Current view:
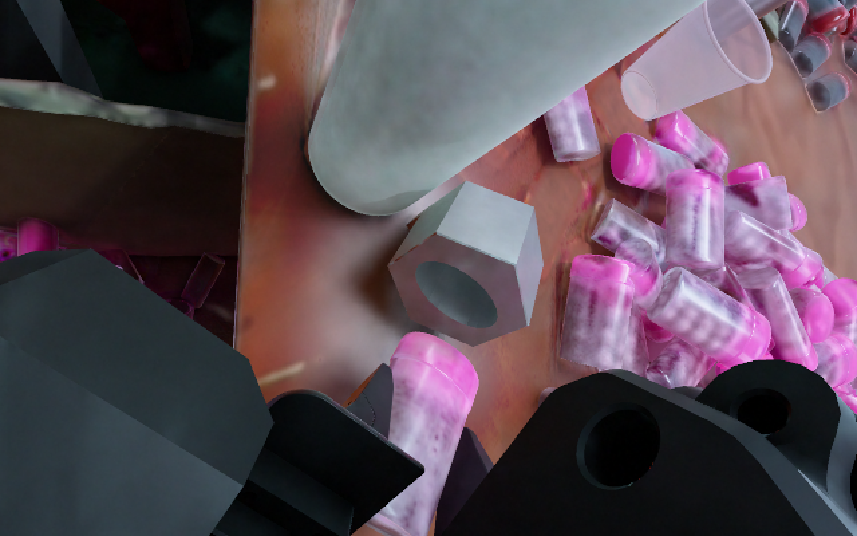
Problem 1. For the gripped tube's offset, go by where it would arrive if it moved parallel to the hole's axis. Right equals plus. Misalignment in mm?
4.5 mm
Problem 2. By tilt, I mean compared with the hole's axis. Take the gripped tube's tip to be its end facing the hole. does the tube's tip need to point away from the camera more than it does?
yes
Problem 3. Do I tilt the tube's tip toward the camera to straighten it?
No.
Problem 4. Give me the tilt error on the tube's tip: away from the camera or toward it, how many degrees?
Toward the camera, 3°
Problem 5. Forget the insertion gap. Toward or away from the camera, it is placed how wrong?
Too far away from the camera
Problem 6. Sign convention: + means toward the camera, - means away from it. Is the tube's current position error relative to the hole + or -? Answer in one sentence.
The error is -.
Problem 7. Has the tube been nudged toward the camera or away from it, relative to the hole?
Away from it
